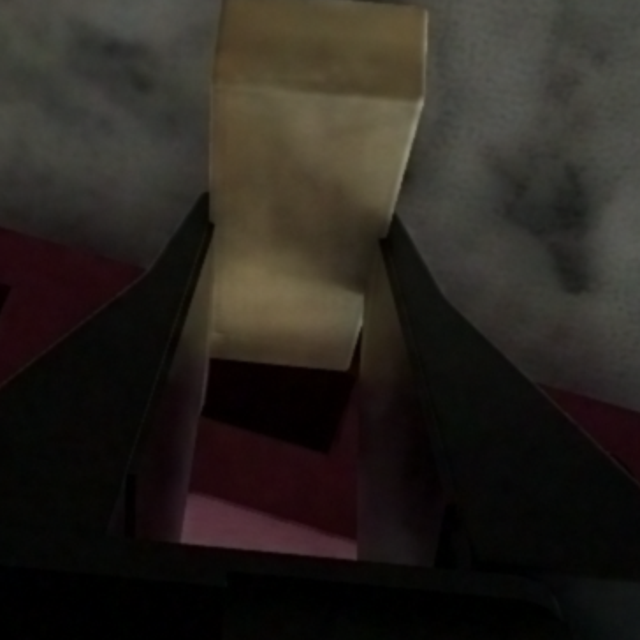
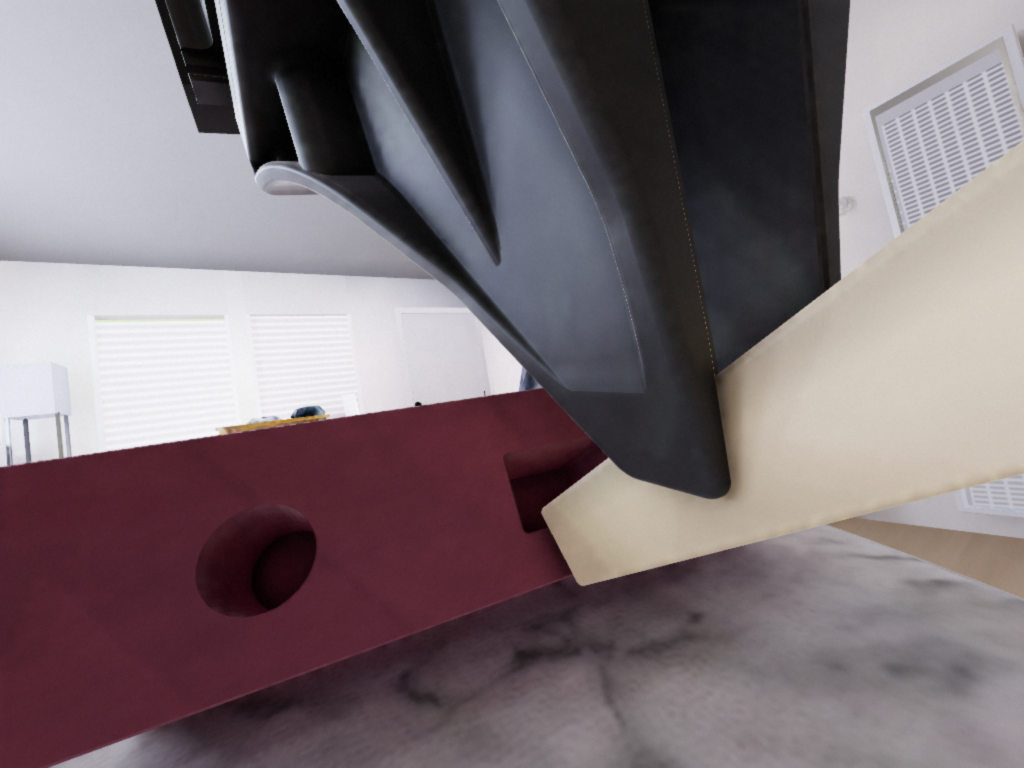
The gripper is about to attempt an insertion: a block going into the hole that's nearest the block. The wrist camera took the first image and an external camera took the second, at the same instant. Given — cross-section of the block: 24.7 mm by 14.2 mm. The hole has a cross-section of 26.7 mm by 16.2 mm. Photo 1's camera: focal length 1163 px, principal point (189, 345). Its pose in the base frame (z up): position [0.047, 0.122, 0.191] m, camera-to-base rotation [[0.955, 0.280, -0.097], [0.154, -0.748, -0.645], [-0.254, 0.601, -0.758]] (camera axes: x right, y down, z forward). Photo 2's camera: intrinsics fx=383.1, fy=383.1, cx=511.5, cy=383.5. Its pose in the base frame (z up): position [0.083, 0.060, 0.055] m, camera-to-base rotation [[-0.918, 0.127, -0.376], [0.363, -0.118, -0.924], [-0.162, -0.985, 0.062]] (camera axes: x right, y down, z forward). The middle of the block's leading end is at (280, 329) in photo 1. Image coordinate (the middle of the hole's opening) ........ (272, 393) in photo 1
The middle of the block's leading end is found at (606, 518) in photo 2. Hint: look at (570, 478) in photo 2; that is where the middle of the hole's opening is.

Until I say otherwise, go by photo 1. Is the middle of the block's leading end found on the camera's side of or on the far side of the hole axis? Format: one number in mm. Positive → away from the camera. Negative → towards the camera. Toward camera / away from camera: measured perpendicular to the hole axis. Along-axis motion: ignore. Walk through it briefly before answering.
Photo 1: leading end at (280, 329), hole at (272, 393)
Photo 2: leading end at (606, 518), hole at (570, 478)
Let g be the gap along the axis, d the offset away from photo 1's camera, and s the offset to the right in photo 1
s ≈ -1.4 mm
In photo 1 it looks 11.1 mm out along the axis: 0.45 g + 0.89 d + 0.01 s = 11.1
In photo 2 it looks 1.6 mm out along the axis: 0.49 g - 0.21 d - 0.85 s = 1.6
Solving: g = 5.1 mm, d = 9.9 mm
So: +9.9

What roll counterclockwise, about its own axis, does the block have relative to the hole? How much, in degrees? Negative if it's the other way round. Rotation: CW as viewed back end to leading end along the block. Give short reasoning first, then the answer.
Across its leading end, its midline runs from (210, 322) to (351, 336)
Matched to the hole, that would run from (213, 311) to (349, 348)
So it's rolled about 11° counterclockwise
So: +11

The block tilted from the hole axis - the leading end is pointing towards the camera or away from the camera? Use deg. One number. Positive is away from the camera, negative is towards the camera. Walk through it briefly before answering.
Leading end at (280, 329)
50 mm back along its center line: (303, 166)
If it were straight, that would be at (323, 153)
The difference has a component of 17.1 px towards the camera
At about 5.86 px/mm, that's 17.1 / 5.86 = 2.9 mm
Its back end leans asin(2.9 / 50) = 3° that way, so its leading end points away from the camera
So: +3
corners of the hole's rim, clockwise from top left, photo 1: (213, 333), (357, 375), (335, 456), (186, 411)
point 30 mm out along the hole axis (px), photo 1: (295, 307)
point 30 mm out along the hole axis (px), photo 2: (653, 422)
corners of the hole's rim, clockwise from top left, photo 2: (501, 454), (607, 431), (636, 500), (524, 534)
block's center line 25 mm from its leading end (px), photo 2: (694, 473)
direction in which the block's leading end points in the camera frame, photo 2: [-0.30, 0.53, 0.79]
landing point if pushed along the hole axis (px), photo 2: (594, 522)
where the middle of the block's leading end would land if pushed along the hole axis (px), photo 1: (277, 343)
